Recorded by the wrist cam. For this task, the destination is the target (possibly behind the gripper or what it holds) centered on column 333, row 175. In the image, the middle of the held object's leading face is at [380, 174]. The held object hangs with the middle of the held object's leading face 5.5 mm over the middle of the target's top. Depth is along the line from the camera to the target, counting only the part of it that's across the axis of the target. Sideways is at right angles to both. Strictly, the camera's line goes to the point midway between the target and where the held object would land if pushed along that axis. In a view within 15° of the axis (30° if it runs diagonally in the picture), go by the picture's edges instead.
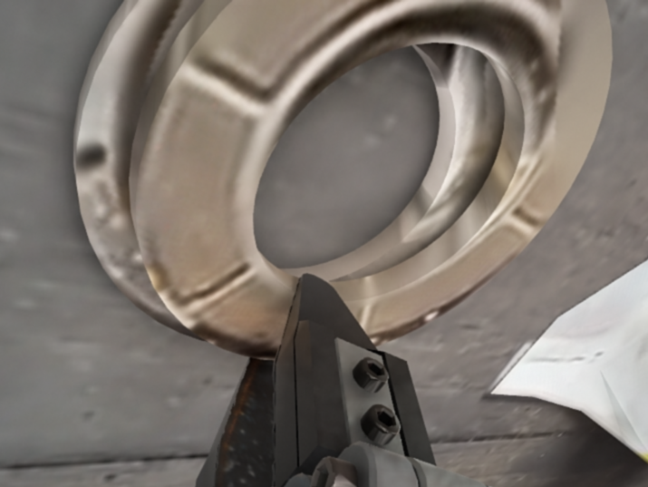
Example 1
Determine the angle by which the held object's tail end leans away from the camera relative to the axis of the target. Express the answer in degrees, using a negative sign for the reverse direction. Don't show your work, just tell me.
3.1
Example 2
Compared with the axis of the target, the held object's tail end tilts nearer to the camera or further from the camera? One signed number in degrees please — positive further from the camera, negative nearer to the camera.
3.1
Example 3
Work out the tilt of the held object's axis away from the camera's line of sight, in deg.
45.2
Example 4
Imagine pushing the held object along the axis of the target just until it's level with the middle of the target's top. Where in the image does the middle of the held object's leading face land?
[369, 162]
